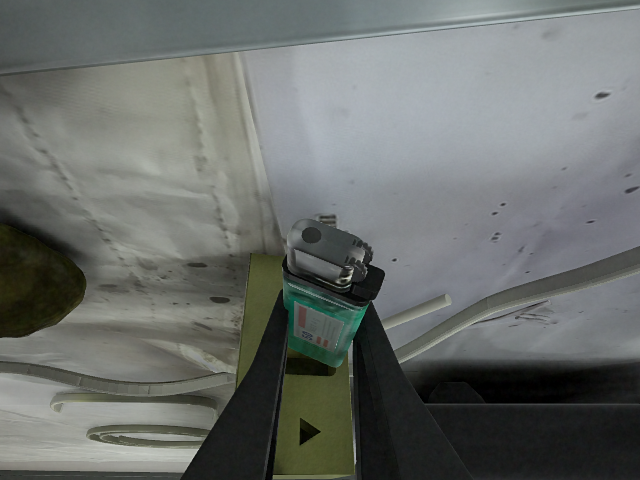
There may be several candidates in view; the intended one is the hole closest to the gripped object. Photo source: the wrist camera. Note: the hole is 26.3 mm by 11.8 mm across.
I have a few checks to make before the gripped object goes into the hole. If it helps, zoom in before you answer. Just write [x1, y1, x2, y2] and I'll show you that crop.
[230, 180, 470, 420]
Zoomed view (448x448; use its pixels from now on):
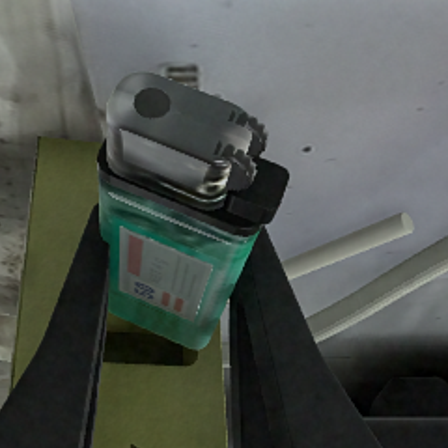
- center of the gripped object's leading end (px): (159,310)
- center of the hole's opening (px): (144,338)
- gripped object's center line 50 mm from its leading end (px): (177,216)
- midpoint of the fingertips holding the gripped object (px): (174,218)
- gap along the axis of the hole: 15.1 mm
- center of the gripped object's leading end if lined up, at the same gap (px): (157,318)
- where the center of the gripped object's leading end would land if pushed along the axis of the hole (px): (146,331)
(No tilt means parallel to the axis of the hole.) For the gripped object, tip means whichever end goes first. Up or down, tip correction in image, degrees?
Down 2°
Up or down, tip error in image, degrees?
Up 2°
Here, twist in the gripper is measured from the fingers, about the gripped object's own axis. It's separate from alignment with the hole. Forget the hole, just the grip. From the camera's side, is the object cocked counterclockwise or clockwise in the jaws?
clockwise
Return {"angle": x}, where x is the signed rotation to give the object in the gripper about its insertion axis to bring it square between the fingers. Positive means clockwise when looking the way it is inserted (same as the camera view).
{"angle": -22}
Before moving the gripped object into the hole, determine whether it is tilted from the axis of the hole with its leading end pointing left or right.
right
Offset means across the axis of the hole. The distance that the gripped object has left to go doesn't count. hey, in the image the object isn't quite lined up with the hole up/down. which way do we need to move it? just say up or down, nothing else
down
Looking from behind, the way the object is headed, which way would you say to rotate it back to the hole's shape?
Counterclockwise.
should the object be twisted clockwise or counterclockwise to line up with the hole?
counterclockwise
